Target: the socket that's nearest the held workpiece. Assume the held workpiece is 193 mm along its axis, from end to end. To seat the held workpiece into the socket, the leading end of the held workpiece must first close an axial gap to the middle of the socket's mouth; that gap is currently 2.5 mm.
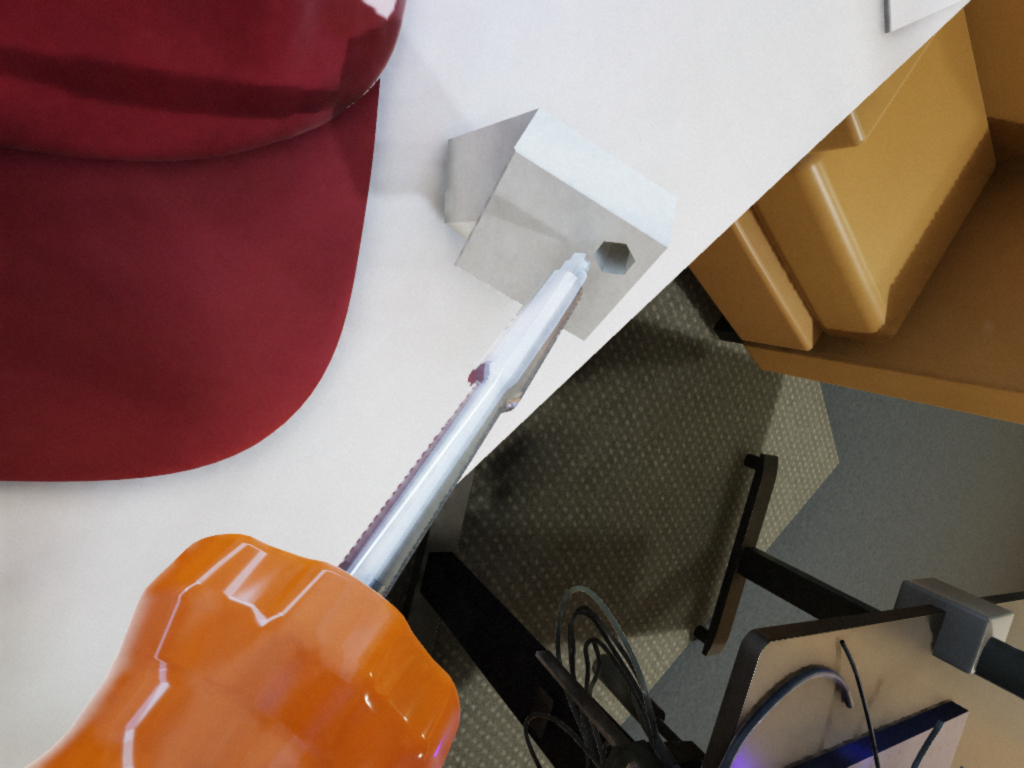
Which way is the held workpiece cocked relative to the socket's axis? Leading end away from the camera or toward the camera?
away
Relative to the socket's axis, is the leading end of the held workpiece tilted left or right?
right
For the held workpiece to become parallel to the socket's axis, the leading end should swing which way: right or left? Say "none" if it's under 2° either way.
left
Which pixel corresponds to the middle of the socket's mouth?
[613, 258]
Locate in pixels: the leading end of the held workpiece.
[585, 254]
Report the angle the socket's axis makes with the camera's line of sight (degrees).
34°
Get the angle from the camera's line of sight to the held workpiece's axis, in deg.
24°
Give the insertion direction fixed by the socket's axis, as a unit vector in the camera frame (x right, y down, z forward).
[0.27, -0.70, 0.66]
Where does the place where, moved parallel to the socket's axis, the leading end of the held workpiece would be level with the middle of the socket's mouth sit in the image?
[587, 249]
